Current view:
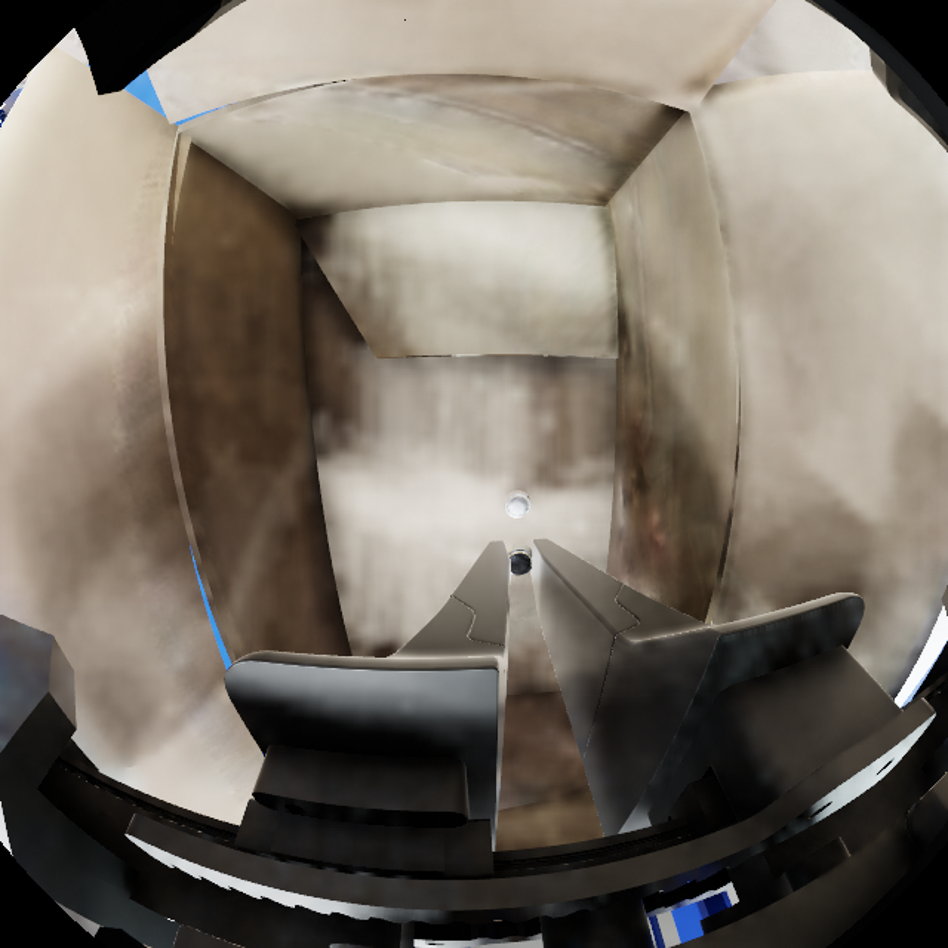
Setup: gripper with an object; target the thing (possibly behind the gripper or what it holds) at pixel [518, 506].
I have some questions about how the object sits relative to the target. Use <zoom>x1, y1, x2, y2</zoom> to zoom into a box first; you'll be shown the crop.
<zoom>440, 460, 590, 610</zoom>
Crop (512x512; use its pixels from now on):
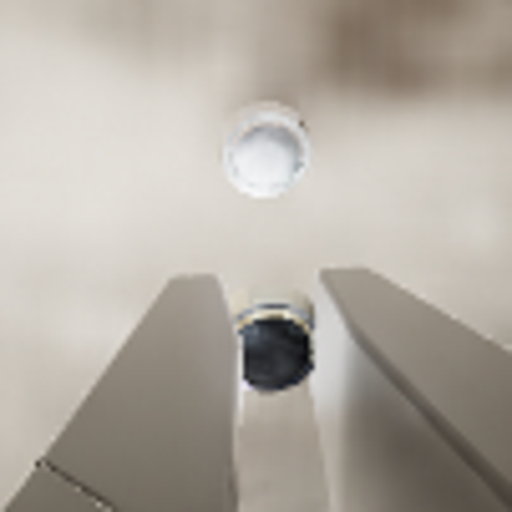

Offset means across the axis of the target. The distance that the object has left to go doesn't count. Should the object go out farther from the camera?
No

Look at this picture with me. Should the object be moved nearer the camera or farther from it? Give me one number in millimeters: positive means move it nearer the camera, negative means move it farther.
+4.7 mm

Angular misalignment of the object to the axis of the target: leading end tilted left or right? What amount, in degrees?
Unclear from this view: somewhere between 10° left and 21° right. A closer look or another angle would help.

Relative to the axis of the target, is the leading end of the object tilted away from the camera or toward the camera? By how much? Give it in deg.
Can't tell exactly from this view: somewhere between 31° toward and 2° away. I'd look again from closer, or from another side.
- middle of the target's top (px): (268, 157)
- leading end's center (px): (265, 328)
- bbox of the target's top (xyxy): [222, 113, 313, 199]
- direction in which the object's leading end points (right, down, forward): [-0.03, -0.33, 0.94]
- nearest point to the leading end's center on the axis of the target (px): (302, 262)
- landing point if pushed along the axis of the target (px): (237, 213)
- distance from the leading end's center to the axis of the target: 6.3 mm
